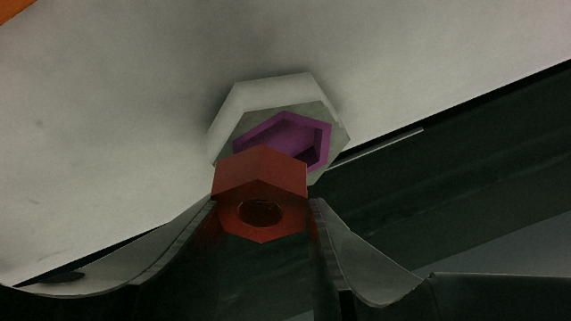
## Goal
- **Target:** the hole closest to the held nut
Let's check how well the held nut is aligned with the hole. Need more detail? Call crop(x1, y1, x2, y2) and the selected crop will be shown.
crop(110, 0, 400, 290)
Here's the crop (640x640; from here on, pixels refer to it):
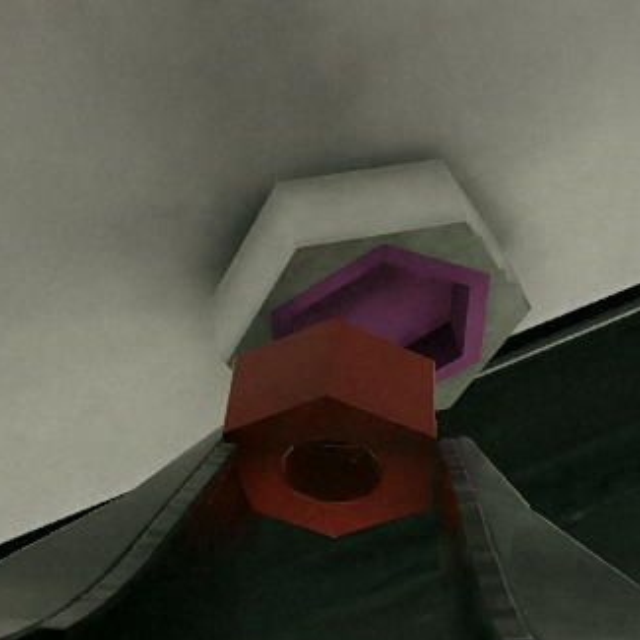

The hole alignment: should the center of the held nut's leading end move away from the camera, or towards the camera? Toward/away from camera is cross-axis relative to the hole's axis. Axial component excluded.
Away

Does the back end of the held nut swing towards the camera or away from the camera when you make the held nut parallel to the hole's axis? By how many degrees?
Away, 4°

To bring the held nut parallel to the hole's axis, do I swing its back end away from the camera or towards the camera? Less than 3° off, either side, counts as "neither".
Away

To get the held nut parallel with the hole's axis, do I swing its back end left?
No

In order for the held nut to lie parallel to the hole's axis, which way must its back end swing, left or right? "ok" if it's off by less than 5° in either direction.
Right

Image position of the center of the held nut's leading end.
(336, 395)

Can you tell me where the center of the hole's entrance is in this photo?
(381, 337)

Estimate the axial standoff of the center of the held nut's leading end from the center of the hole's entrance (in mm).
14.9 mm

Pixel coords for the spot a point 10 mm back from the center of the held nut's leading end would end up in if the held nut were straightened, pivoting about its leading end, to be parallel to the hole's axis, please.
(351, 449)

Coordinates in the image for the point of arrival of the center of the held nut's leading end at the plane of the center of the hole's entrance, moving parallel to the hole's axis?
(316, 323)
